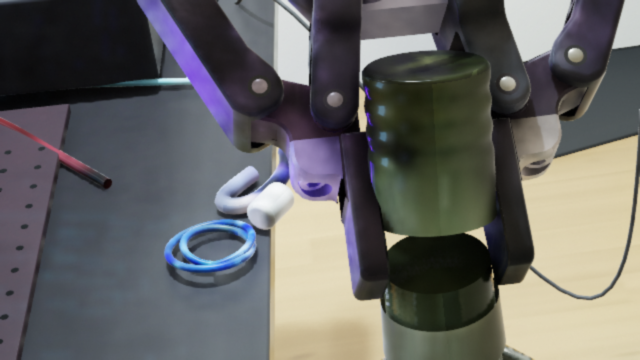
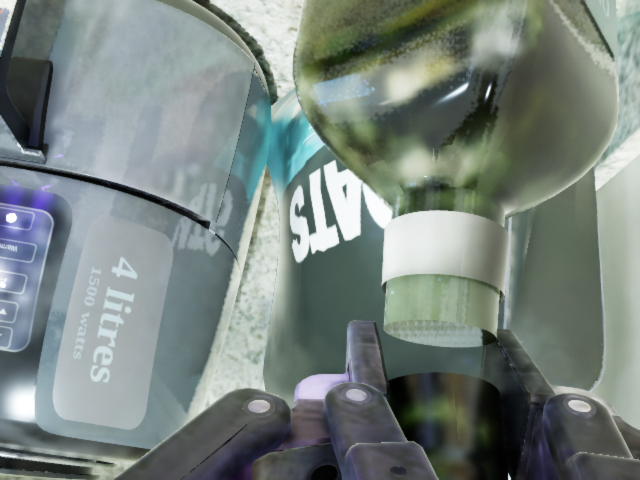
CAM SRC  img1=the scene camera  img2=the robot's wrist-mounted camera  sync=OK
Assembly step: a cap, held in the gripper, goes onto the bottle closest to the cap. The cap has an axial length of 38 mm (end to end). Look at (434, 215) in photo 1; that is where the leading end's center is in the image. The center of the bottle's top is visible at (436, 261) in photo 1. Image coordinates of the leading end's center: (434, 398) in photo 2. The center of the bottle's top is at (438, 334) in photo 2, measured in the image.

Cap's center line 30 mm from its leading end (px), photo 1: (427, 96)
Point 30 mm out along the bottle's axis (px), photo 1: (425, 160)
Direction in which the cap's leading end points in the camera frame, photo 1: [0.08, 0.95, 0.30]
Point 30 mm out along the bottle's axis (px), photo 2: (430, 463)
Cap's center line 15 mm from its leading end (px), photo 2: (438, 462)
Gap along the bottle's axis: 15.2 mm
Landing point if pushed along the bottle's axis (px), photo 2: (438, 336)
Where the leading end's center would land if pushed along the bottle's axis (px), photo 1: (439, 265)

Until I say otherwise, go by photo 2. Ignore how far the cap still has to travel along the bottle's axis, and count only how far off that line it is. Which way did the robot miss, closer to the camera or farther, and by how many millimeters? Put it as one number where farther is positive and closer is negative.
+2.2 mm

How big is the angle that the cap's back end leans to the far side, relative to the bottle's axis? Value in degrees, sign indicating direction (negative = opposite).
-14

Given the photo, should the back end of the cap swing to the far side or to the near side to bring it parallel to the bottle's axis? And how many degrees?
Far side, 14°

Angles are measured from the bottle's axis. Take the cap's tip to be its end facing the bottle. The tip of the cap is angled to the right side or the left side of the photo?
It is angled to the left side.
